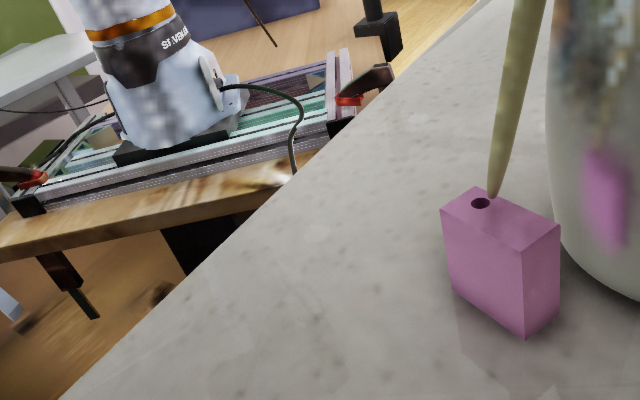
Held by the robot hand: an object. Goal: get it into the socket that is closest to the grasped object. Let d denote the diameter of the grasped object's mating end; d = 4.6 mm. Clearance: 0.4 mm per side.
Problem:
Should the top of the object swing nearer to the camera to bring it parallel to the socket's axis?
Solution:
no
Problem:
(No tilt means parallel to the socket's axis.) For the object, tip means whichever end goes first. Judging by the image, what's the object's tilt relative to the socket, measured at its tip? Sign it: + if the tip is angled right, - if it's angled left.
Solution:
-10°
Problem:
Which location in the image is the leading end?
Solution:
x=491, y=197
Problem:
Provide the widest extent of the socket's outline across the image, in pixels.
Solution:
20
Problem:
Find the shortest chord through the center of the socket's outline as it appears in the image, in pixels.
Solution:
11
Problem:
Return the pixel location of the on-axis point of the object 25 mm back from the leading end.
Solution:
x=504, y=131
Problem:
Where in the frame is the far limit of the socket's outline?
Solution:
x=480, y=197
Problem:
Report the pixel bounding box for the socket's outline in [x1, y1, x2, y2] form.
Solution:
[470, 197, 490, 208]
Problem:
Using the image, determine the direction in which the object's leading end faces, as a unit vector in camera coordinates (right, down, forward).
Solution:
[0.14, 0.64, 0.75]
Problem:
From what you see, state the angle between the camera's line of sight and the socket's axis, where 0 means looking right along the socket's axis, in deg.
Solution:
53
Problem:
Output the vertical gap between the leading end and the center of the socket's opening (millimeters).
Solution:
1.9
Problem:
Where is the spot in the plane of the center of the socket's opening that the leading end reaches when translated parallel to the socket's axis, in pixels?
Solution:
x=491, y=202
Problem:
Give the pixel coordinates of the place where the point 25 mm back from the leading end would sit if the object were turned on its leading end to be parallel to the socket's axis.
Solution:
x=485, y=118
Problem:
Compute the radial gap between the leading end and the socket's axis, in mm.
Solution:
3.1
